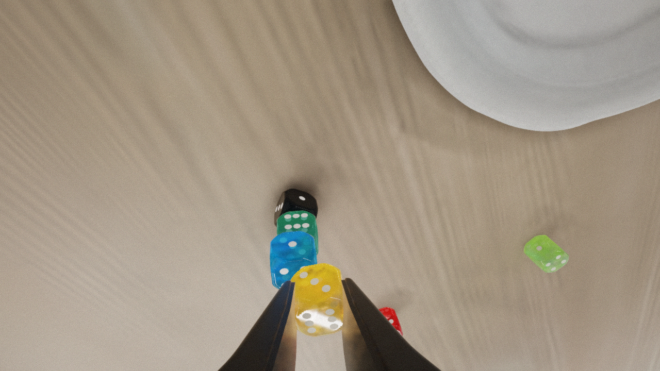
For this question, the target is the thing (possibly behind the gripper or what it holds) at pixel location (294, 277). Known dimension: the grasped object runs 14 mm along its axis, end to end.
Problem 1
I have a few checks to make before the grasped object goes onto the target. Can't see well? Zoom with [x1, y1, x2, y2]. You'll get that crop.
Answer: [220, 200, 380, 360]
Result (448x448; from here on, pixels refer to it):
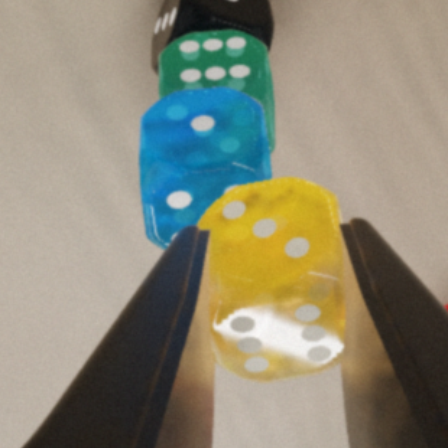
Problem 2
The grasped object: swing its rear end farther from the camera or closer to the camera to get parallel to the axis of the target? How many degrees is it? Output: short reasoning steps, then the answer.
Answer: Leading end at [276, 222]
10 mm back along its center line: [280, 302]
If it were straight, that would be at [289, 302]
The difference has a component of 1.1 px closer to the camera
At about 6.79 px/mm, that's 1.1 / 6.79 = 0.2 mm
Its rear end leans asin(0.2 / 10) = 1° that way, so its leading end points farther from the camera
Answer: Farther, 1 degree
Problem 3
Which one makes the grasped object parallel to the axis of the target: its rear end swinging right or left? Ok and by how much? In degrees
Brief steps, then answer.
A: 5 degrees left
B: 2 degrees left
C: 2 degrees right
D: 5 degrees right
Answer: Leading end at [276, 222]
10 mm back along its center line: [280, 302]
If it were straight, that would be at [289, 302]
The difference has a component of 9.1 px left
At about 10.5 px/mm, that's 9.1 / 10.5 = 0.9 mm
Its rear end leans asin(0.9 / 10) = 5° that way, so its leading end points right
Answer: D
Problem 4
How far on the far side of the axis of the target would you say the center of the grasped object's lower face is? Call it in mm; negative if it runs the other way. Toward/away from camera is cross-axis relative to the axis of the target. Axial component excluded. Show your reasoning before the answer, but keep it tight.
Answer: Leading end at [276, 222], target at [209, 217]
Gap along the axis ≈ 2.2 mm
Pushed straight on, it lands at [274, 206]
Its miss has a component of 0.8 px closer to the camera
Scale that way ≈ 6.57 px/mm
Offset = 0.8 / 6.57 = 0.1 mm
Answer: -0.1
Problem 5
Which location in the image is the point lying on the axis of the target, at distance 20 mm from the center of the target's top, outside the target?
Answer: [221, 391]
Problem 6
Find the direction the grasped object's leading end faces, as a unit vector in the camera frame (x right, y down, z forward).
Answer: [-0.06, -0.50, 0.86]
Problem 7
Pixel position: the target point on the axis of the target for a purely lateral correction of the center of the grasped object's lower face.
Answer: [210, 232]
